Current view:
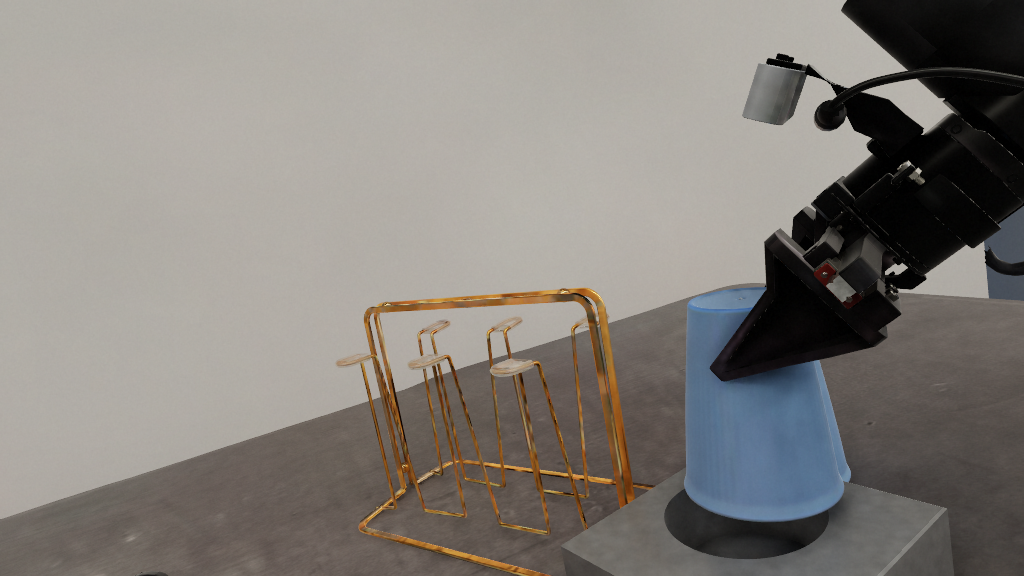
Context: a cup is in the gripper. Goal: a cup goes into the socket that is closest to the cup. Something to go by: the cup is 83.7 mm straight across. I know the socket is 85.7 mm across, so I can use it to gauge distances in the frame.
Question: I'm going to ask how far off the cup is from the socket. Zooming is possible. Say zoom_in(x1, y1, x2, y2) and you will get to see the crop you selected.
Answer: zoom_in(580, 206, 950, 576)
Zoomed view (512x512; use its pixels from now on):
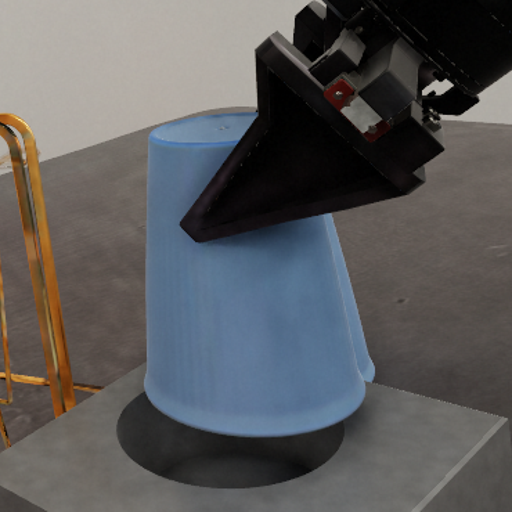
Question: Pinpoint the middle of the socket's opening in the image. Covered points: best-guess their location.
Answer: [225, 423]
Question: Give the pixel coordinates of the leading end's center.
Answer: [250, 383]
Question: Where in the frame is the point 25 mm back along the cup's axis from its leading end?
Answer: [243, 326]
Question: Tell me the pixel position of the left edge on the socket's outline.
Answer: [116, 427]
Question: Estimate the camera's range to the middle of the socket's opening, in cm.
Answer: 39.3 cm
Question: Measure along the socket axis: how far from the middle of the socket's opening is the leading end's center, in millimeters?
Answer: 10 mm
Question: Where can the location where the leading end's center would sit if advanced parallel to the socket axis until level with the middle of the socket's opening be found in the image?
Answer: [253, 406]
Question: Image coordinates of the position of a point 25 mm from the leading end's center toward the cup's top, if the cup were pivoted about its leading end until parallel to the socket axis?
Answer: [241, 326]
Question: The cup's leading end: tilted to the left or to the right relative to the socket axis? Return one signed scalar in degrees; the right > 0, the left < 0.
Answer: -2
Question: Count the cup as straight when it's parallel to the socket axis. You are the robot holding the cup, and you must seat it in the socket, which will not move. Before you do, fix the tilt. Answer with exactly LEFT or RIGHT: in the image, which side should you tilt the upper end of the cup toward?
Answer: LEFT
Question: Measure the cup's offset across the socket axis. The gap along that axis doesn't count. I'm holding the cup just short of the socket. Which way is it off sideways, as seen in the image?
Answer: Right.
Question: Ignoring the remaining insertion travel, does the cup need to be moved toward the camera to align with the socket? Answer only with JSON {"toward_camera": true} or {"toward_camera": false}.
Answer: {"toward_camera": true}
